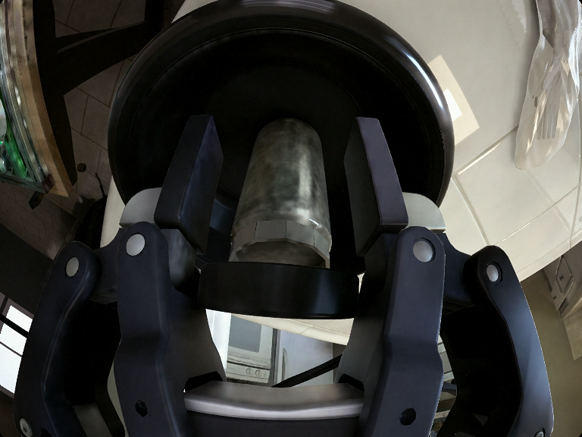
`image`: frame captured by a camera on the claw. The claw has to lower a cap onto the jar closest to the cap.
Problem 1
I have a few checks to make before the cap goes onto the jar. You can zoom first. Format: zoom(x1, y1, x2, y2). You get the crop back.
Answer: zoom(90, 90, 400, 400)
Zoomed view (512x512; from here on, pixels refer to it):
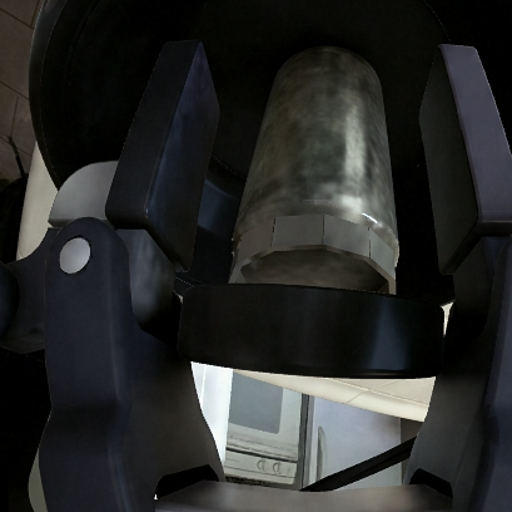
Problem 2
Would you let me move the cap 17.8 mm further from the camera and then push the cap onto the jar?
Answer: Not yet. Swing the cap's tail end 22° nearer to the camera, pivoting on its leading end. Then make that move, and slide it straight on.
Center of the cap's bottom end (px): [313, 308]
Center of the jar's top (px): [312, 296]
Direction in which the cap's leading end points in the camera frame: [0.06, -0.93, 0.35]
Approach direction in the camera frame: [0.03, -0.74, 0.68]
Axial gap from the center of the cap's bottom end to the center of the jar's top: 12.9 mm
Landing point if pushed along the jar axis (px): [317, 249]
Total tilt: 22°
